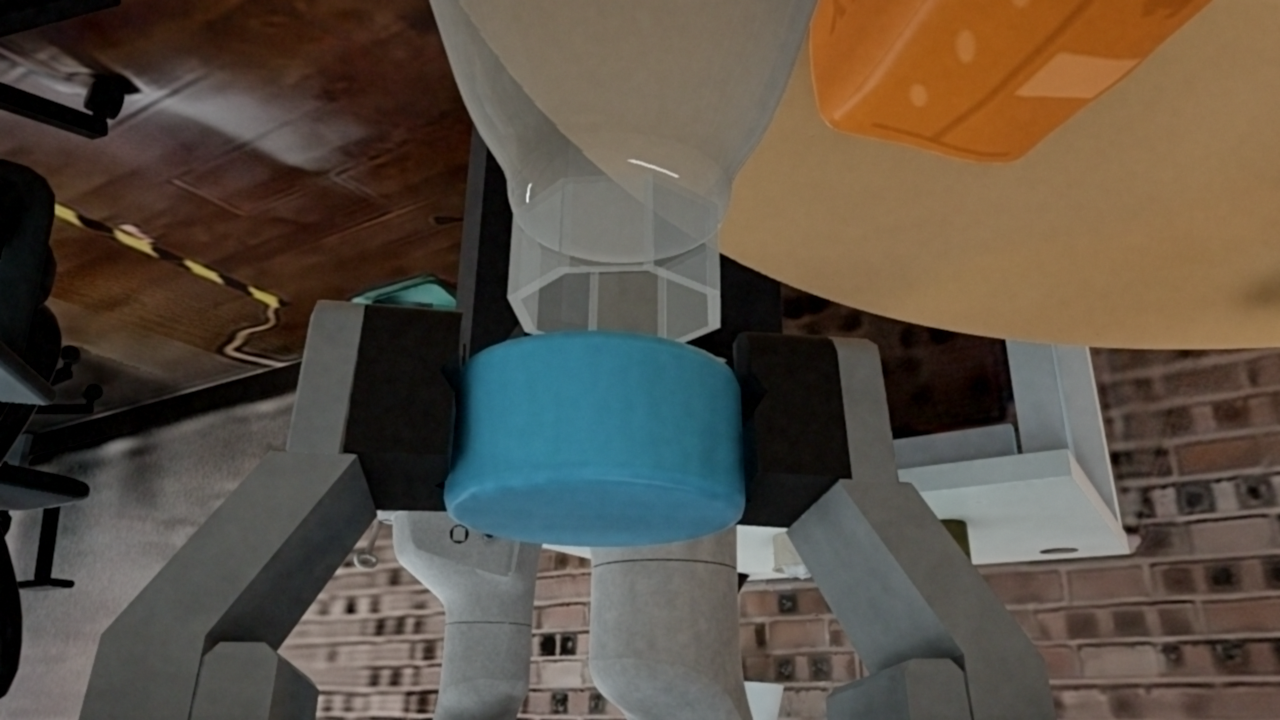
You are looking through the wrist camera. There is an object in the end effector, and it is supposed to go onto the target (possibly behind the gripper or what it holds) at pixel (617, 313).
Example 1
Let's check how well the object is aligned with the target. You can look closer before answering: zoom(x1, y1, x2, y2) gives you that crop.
zoom(400, 60, 890, 550)
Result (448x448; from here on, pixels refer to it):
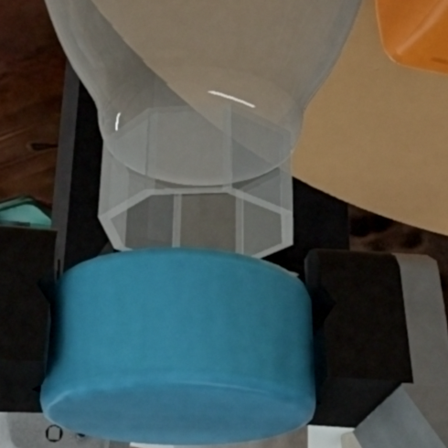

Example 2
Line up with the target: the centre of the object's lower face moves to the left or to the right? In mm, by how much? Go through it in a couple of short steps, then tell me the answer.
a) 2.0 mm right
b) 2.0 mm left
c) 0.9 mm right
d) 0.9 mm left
Leading end at (181, 297), target at (199, 231)
Gap along the axis ≈ 9.9 mm
Pushed straight on, it lands at (183, 222)
Its miss has a component of 15.6 px to the left
Scale that way ≈ 7.95 px/mm
Offset = 15.6 / 7.95 = 2.0 mm
Answer: a

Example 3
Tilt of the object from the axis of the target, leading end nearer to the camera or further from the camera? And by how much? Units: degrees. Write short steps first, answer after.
If it were straight, the object would be seen about 70° from end-on
It's seen about 69° from end-on
Its back end leans 70 - 69 = 1° nearer to the camera, so its leading end points further from the camera
Answer: 1° further

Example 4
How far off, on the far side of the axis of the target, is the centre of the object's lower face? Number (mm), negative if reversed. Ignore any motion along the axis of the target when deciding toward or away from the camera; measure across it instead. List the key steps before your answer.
Leading end at (181, 297), target at (199, 231)
Gap along the axis ≈ 9.9 mm
Pushed straight on, it lands at (183, 222)
Its miss has a component of 8.3 px nearer to the camera
Scale that way ≈ 3.3 px/mm
Offset = 8.3 / 3.3 = 2.5 mm
Answer: -2.5

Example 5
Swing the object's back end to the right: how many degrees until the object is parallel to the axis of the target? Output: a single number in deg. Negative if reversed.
0
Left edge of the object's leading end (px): (51, 294)
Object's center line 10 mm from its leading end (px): (179, 377)
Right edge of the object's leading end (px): (309, 299)
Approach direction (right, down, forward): [0.01, -0.93, 0.36]
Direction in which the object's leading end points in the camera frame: [0.00, -0.92, 0.39]
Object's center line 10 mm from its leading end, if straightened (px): (179, 378)
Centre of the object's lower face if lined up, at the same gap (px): (197, 304)
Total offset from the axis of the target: 3.2 mm
